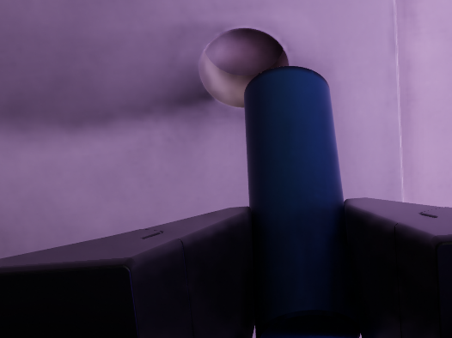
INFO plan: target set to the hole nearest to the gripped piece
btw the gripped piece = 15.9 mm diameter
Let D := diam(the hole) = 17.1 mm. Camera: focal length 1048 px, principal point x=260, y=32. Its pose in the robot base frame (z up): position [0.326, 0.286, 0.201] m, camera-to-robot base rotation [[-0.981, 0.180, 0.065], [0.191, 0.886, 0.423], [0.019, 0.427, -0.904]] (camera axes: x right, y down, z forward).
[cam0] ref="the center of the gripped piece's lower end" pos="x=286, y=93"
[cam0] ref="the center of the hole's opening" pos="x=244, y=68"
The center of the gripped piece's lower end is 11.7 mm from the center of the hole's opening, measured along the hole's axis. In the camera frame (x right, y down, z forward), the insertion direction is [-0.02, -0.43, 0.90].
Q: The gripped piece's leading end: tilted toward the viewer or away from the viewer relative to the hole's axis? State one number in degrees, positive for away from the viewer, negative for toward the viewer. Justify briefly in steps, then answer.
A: If it were straight, the gripped piece would be seen about 29° from end-on
It's seen about 49° from end-on
Its rear end leans 49 - 29 = 20° away from the viewer, so its leading end points toward the viewer
Final answer: -20

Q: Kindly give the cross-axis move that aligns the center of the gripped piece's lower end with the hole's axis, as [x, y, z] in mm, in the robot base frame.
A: [7.9, -0.6, 0.0]

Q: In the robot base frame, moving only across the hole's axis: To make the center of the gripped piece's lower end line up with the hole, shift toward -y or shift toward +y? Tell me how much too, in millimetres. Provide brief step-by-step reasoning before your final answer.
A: Move to the right ≈ -7.9 mm, along [-0.99, 0.15, 0.00]
Move away from the viewer ≈ 0.6 mm, along [0.15, 0.99, 0.00]
y: -7.9 × 0.15 + 0.6 × 0.99 = -0.6 mm
Final answer: 0.6 mm -y

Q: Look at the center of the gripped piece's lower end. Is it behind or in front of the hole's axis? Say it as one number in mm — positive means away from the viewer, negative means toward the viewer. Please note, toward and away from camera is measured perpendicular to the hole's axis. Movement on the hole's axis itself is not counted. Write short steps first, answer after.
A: Leading end at x=286, y=93, hole at x=244, y=68
Gap along the axis ≈ 11.7 mm
Pushed straight in, it lands at x=284, y=64
Its miss has a component of 2.7 px toward the viewer
Scale that way ≈ 4.57 px/mm
Offset = 2.7 / 4.57 = 0.6 mm
Final answer: -0.6

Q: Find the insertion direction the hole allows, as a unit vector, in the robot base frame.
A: [0.00, 0.00, -1.00]

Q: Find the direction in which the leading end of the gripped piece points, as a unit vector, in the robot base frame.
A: [-0.04, -0.35, -0.94]

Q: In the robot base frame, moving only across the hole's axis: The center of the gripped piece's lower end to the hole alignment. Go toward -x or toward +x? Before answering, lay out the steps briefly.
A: Move to the right ≈ -7.9 mm, along [-0.99, 0.15, 0.00]
Move away from the viewer ≈ 0.6 mm, along [0.15, 0.99, 0.00]
x: -7.9 × -0.99 + 0.6 × 0.15 = 7.9 mm
Final answer: +x

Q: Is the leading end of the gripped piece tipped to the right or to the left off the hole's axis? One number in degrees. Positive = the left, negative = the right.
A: 1
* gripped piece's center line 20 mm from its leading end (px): x=294, y=181
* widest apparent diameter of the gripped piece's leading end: 86 px
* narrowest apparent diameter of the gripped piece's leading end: 56 px
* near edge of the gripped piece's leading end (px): x=286, y=63
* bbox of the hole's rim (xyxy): [199, 29, 288, 107]
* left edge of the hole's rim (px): x=199, y=71
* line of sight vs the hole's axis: 27°
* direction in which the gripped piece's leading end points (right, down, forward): [-0.05, -0.71, 0.70]
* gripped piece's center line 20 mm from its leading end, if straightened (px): x=291, y=150
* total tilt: 20°
